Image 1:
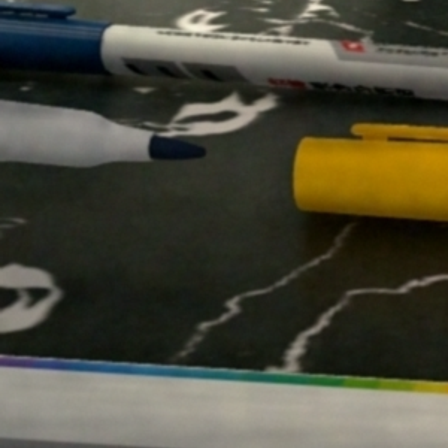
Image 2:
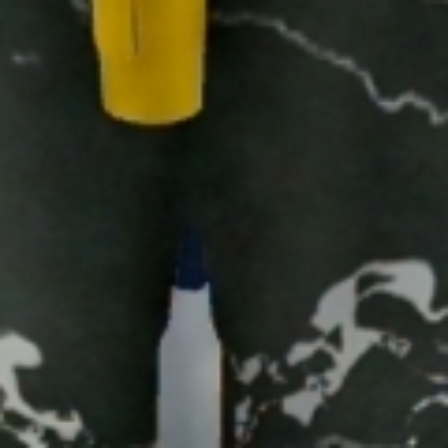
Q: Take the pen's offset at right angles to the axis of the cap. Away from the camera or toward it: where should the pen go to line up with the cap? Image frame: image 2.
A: Away from it

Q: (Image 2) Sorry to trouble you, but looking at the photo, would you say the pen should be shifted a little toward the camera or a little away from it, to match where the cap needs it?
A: away

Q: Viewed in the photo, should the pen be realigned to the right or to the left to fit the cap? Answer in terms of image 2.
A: Left

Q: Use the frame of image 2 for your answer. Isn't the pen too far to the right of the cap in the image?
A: Yes

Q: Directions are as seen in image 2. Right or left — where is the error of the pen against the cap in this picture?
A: Right

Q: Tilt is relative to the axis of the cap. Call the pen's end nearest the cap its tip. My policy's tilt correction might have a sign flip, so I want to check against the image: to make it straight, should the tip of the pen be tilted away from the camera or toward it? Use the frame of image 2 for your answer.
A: The tip should be tilted toward the camera.
